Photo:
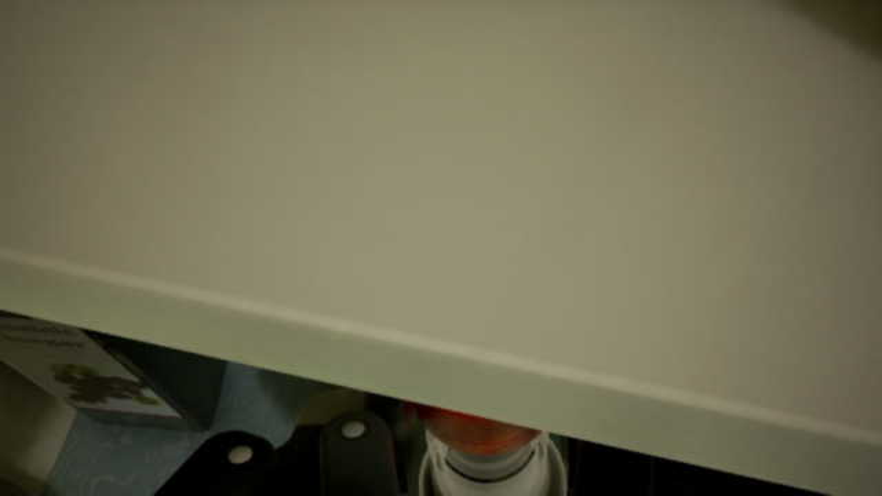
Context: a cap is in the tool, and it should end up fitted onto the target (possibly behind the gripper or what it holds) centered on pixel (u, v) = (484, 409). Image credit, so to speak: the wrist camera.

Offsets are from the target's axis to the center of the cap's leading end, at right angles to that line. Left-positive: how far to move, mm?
0.8 mm

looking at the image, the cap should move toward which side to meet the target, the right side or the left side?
the left side

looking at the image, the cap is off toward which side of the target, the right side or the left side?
the right side

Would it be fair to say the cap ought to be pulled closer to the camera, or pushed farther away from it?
pushed

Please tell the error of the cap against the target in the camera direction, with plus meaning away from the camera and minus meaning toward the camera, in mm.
-4.1 mm

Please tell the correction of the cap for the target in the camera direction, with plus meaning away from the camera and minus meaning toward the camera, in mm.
+4.1 mm
